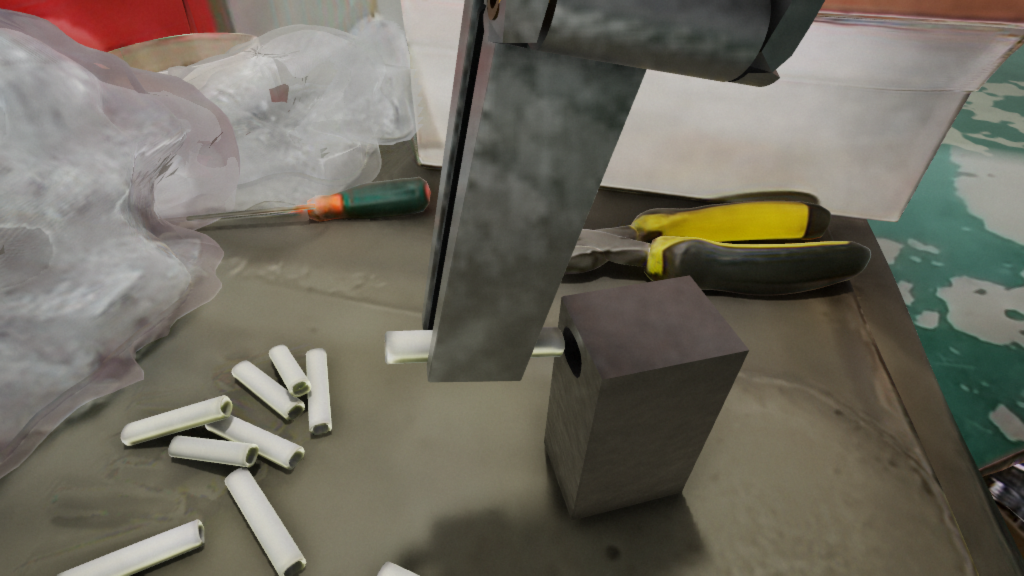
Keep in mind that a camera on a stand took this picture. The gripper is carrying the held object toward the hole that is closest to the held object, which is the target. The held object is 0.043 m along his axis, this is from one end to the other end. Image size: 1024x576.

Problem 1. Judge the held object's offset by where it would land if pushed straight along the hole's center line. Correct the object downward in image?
Yes
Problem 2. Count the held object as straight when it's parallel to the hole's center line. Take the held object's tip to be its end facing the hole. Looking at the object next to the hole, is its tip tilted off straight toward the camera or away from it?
Its tip is tilted off away from the camera.
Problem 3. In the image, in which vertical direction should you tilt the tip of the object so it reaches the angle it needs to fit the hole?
Up
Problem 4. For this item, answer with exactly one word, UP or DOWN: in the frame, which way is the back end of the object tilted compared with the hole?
UP
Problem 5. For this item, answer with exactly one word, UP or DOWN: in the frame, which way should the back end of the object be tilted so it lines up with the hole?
DOWN
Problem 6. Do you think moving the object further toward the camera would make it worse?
Yes
